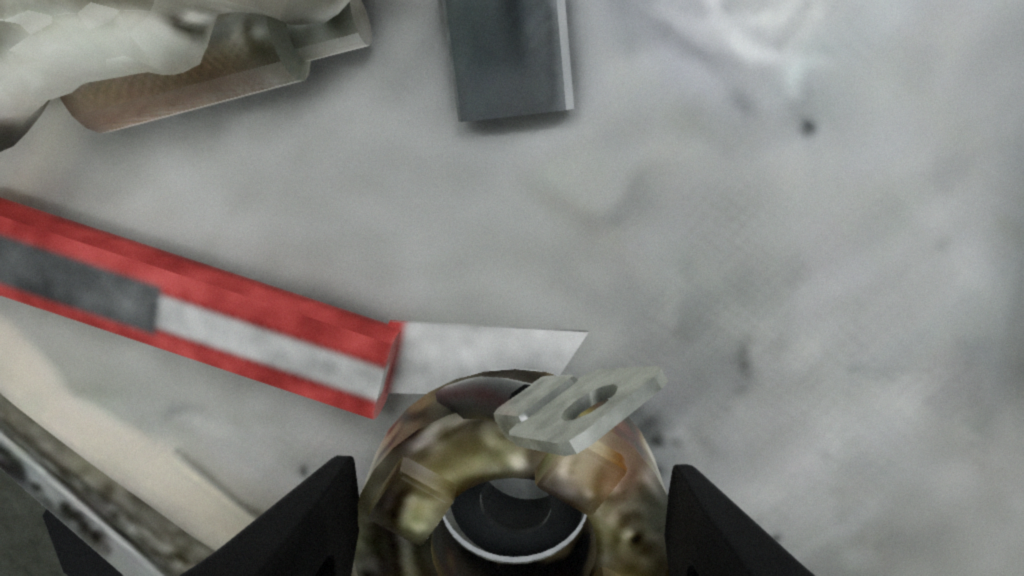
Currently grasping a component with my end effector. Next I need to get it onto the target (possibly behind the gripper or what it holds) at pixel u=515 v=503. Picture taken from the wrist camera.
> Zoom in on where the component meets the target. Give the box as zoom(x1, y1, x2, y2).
zoom(280, 96, 760, 576)
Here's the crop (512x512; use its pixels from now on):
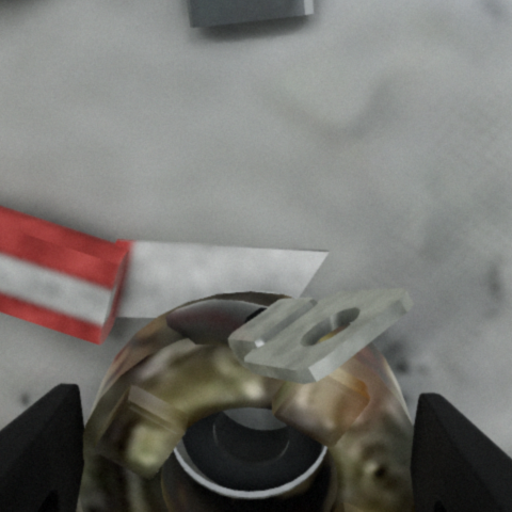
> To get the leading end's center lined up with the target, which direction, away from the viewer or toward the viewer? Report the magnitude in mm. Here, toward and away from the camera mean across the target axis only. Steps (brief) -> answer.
Leading end at (249, 425), target at (250, 434)
Gap along the axis ≈ 3.3 mm
Pushed straight on, it lands at (252, 415)
Its miss has a component of 19.5 px toward the viewer
Scale that way ≈ 4.72 px/mm
Offset = 19.5 / 4.72 = 4.1 mm
Answer: 4.1 mm away
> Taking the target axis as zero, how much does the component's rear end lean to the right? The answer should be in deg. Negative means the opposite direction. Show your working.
Leading end at (249, 425)
20 mm back along its center line: (248, 506)
If it were straight, that would be at (232, 504)
The difference has a component of 16.8 px to the right
At about 6.71 px/mm, that's 16.8 / 6.71 = 2.5 mm
Its rear end leans asin(2.5 / 20) = 7° that way, so its leading end points to the left
Answer: 7
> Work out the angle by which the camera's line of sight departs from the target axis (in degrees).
36
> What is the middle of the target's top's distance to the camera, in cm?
13.7 cm
